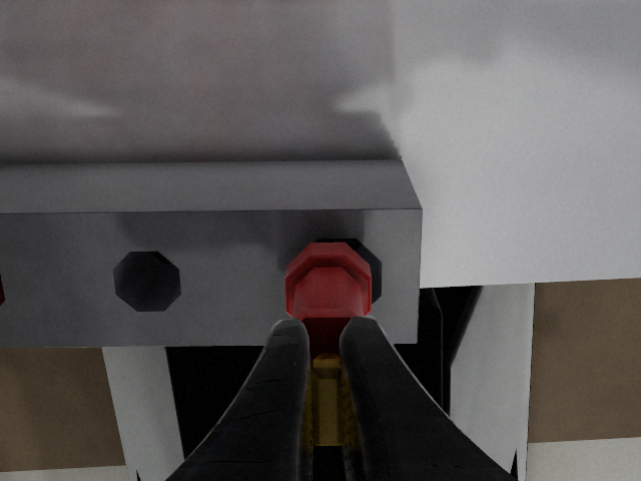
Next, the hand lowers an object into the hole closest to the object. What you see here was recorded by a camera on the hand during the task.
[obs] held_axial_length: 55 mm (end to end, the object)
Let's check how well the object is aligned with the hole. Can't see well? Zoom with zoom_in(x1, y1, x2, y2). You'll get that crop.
zoom_in(150, 81, 550, 481)
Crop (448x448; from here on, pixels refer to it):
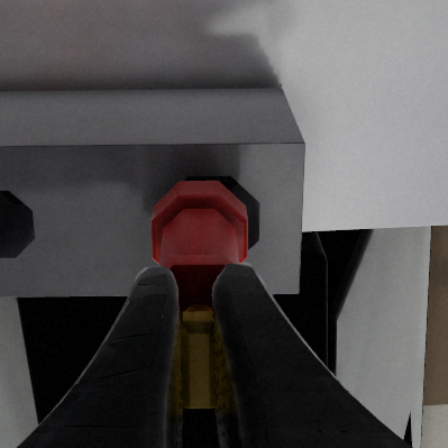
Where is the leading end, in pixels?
(199, 222)
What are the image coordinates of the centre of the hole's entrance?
(209, 222)
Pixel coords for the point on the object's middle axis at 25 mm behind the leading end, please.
(199, 276)
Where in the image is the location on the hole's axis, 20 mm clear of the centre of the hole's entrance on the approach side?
(211, 266)
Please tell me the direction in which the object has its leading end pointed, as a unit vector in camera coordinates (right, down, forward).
[0.01, -0.33, 0.94]
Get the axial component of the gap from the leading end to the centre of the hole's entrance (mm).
6.0
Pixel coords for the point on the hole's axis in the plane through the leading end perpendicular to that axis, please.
(210, 234)
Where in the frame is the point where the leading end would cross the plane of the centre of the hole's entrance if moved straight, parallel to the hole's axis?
(199, 210)
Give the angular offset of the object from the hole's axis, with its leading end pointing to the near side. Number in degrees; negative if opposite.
-2
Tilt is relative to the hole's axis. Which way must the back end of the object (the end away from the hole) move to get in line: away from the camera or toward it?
Away from the camera
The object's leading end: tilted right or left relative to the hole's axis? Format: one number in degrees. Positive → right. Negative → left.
1
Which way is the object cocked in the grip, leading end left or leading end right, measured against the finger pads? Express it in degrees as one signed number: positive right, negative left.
1
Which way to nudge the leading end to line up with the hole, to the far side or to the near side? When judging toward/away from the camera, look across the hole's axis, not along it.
far side
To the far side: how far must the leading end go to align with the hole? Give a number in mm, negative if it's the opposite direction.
2.9
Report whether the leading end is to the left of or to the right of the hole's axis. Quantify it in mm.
2.1 mm left
